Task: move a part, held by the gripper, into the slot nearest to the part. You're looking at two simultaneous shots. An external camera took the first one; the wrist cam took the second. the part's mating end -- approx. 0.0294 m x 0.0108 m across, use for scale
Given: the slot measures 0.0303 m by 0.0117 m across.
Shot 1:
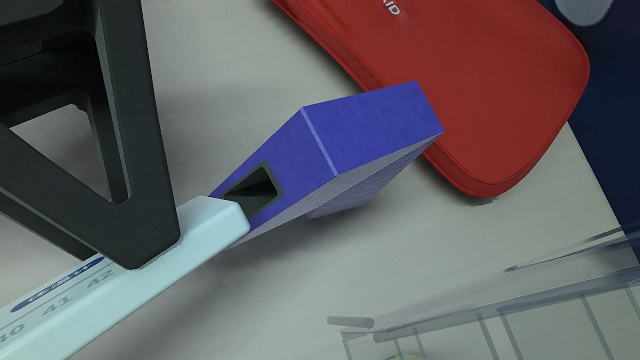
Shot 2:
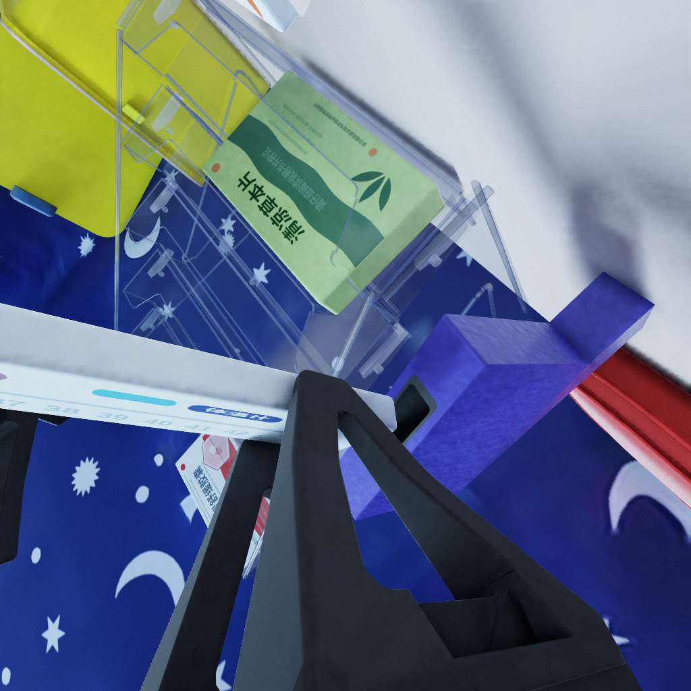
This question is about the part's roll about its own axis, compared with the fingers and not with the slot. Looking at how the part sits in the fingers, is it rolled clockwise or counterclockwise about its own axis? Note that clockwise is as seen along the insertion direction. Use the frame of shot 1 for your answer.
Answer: Clockwise
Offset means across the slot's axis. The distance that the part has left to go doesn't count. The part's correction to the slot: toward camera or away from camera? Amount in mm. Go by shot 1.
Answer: Away from camera, 1.4 mm.
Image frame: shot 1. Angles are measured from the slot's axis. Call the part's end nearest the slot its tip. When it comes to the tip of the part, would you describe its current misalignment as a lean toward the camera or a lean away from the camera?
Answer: Toward
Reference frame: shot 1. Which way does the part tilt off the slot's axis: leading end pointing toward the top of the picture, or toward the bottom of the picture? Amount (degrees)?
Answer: Up, 10 degrees
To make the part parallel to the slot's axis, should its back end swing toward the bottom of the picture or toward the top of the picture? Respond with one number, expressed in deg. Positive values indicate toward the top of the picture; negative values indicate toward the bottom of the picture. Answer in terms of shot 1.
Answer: 10
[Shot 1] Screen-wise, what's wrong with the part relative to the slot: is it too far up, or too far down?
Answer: It's too far down on the screen.
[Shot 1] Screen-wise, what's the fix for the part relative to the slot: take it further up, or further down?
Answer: Take it further up on the screen.
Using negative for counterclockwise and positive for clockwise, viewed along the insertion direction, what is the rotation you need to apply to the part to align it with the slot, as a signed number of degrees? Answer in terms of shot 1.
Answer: -22°
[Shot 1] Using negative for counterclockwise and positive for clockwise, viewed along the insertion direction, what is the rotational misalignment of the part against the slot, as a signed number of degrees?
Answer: +22°
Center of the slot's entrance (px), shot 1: (248, 195)
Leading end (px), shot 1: (226, 209)
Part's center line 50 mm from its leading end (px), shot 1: (65, 310)
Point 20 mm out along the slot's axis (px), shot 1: (195, 215)
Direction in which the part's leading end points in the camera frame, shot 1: [0.68, -0.47, 0.57]
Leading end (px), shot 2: (368, 427)
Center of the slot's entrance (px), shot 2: (396, 426)
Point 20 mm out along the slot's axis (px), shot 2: (347, 432)
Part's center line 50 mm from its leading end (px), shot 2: (217, 400)
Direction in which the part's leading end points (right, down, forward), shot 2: [0.78, 0.23, 0.58]
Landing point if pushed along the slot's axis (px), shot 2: (392, 424)
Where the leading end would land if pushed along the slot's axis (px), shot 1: (252, 199)
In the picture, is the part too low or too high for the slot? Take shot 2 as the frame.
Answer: It's too high in the picture.
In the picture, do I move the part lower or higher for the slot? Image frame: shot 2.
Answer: Move it lower in the picture.
